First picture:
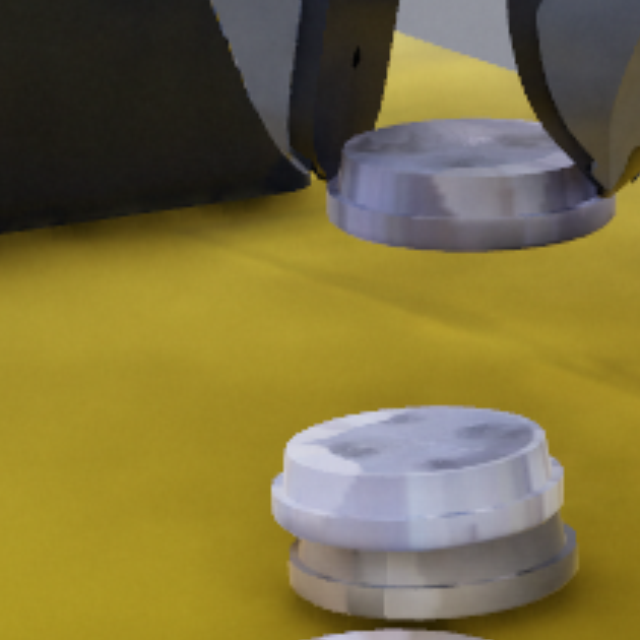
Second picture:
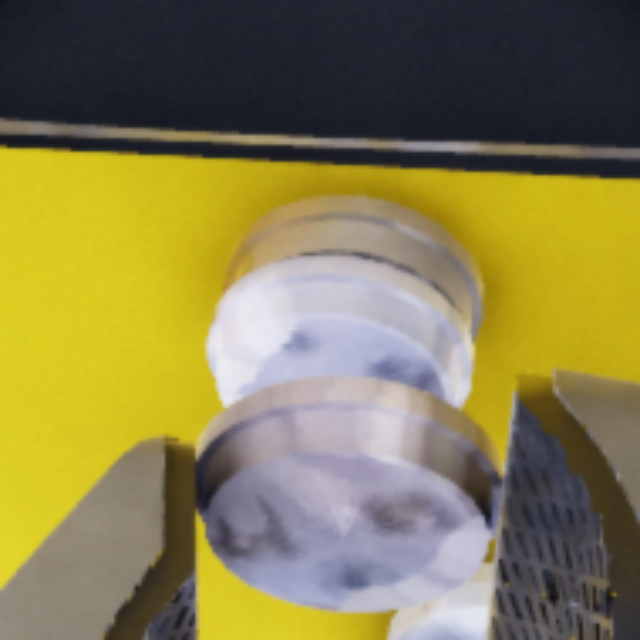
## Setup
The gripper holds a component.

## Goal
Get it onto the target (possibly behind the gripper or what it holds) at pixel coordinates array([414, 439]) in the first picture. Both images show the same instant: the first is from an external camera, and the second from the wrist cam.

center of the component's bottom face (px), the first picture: (470, 217)
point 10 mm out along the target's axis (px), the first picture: (409, 330)
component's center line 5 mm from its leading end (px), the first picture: (471, 163)
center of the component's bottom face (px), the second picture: (347, 469)
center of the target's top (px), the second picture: (334, 394)
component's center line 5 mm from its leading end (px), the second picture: (345, 519)
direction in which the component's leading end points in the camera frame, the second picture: [0.10, -0.67, 0.73]
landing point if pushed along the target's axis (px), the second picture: (364, 312)
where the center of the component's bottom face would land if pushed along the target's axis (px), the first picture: (479, 404)
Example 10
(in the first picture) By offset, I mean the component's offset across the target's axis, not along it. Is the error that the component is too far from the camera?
Yes
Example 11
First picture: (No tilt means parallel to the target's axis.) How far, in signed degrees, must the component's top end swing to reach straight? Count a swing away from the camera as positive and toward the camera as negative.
+2°
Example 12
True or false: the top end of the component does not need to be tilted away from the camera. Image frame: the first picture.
False
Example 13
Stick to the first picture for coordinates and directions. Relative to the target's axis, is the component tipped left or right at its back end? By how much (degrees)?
3° right
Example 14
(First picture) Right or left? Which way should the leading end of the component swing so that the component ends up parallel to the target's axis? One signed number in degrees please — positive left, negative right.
-3
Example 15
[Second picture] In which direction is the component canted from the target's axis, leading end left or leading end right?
left
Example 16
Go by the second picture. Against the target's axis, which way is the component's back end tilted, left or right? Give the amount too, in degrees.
3° right
